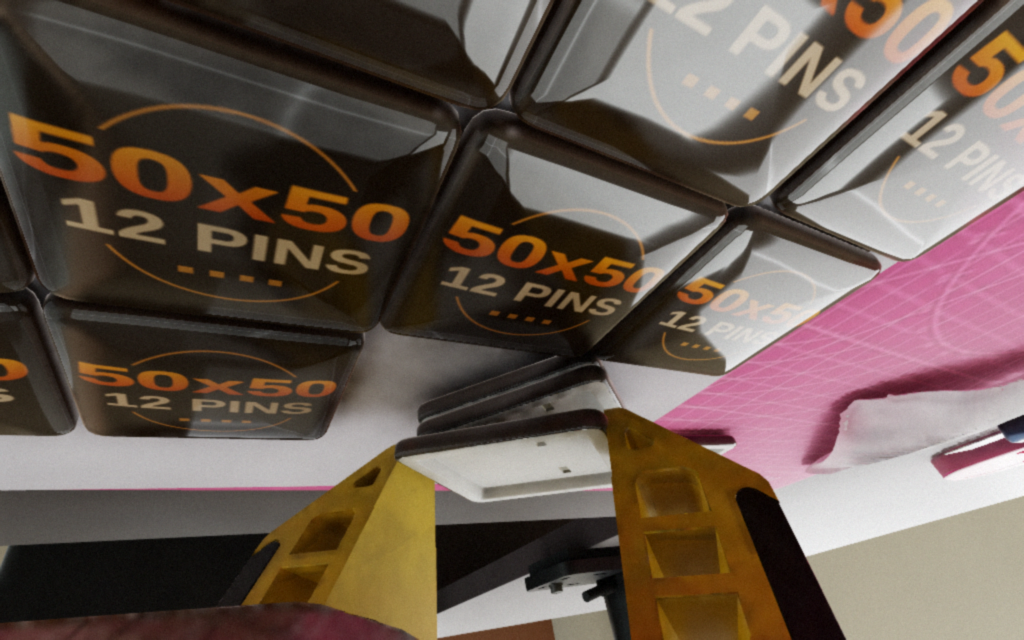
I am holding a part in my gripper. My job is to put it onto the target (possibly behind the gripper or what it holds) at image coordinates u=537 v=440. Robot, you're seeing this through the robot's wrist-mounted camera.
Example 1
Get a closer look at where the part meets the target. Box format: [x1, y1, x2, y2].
[170, 80, 730, 640]
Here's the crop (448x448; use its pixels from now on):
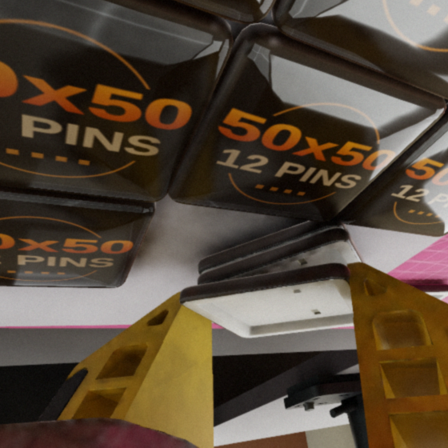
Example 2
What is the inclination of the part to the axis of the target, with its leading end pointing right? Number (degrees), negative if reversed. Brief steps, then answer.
Leading end at (283, 295)
10 mm back along its center line: (285, 326)
If it were straight, that would be at (289, 325)
The difference has a component of 4.5 px left
At about 3.18 px/mm, that's 4.5 / 3.18 = 1.4 mm
Its tail end leans asin(1.4 / 10) = 8° that way, so its leading end points right
So: 8
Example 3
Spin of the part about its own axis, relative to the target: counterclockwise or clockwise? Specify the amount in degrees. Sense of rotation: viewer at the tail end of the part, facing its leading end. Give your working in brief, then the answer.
Across its leading end, its midline runs from (219, 304) to (354, 284)
Matched to the target, that would run from (220, 305) to (354, 283)
So it's rolled about 2° clockwise
So: 2° clockwise
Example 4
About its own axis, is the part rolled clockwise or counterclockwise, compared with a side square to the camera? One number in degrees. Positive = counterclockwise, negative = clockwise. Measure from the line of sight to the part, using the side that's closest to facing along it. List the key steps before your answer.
Across its leading end, its midline runs from (219, 304) to (354, 284)
Square to the camera, that would run from (212, 298) to (355, 292)
So it's rolled about 17° counterclockwise
So: 17
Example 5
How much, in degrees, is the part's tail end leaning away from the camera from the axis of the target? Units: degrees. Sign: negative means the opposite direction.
1
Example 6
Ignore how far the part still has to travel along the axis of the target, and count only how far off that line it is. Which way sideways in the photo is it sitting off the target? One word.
left
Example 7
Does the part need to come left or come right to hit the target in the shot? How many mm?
Right, 4.0 mm
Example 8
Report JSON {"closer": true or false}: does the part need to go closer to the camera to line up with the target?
{"closer": false}
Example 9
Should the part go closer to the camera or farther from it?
Farther
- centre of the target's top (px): (294, 288)
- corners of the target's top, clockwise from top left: (191, 288), (349, 236), (376, 287), (256, 323)
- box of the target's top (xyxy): [191, 236, 376, 323]
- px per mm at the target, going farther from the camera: 1.0
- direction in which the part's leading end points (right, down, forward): [-0.03, -0.84, 0.55]
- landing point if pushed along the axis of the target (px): (281, 284)
